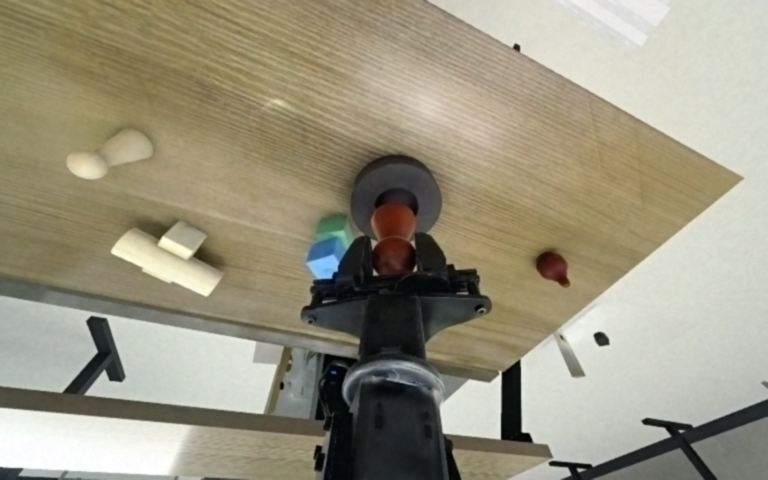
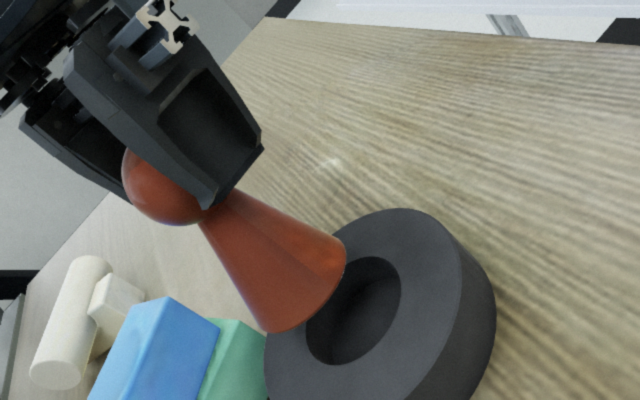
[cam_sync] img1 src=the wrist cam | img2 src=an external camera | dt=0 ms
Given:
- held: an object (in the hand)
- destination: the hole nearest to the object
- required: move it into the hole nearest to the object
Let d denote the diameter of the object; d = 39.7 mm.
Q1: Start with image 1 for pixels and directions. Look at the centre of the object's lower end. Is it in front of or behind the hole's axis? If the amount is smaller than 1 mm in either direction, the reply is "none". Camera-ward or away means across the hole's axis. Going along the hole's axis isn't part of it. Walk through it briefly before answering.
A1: Image 1: leading end at (393, 222), hole at (396, 208)
Image 2: leading end at (301, 284), hole at (350, 307)
Let g be the gap along the axis, d the offset away from image 1's camera, and s the offset to the right in image 1
s ≈ -4.5 mm
In image 1 it looks 12.2 mm out along the axis: 0.5 g + 0.87 d + 0.02 s = 12.2
In image 2 it looks 17.8 mm out along the axis: 0.77 g - 0.25 d - 0.59 s = 17.8
Solving: g = 20.4 mm, d = 2.4 mm
So: behind
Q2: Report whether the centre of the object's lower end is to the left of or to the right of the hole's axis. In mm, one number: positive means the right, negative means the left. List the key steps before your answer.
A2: Leading end at (393, 222), hole at (396, 208)
Gap along the axis ≈ 20.5 mm
Pushed straight in, it lands at (391, 211)
Its miss has a component of 4.7 px to the left
Scale that way ≈ 1.05 px/mm
Offset = 4.7 / 1.05 = 4.5 mm
So: -4.5
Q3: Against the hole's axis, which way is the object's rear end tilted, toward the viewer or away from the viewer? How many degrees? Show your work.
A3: If it were straight, the object would be seen about 33° from end-on
It's seen about 27° from end-on
Its rear end leans 33 - 27 = 6° toward the viewer, so its leading end points away from the viewer
So: toward, 6°
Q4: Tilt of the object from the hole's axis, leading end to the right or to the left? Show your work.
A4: Leading end at (393, 222)
50 mm back along its center line: (393, 253)
If it were straight, that would be at (397, 258)
The difference has a component of 3.1 px to the left
At about 1.35 px/mm, that's 3.1 / 1.35 = 2.3 mm
Its rear end leans asin(2.3 / 50) = 3° that way, so its leading end points to the right
So: right
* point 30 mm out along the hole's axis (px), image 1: (399, 225)
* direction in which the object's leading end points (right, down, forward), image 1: [0.02, -0.51, 0.86]
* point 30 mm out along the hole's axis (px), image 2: (294, 264)
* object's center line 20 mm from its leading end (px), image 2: (262, 248)
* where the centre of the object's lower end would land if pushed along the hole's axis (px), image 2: (339, 313)
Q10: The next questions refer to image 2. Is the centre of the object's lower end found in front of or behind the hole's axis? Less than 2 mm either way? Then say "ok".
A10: behind
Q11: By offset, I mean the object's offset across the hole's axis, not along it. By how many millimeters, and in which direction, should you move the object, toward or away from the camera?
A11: 3.3 mm toward the camera
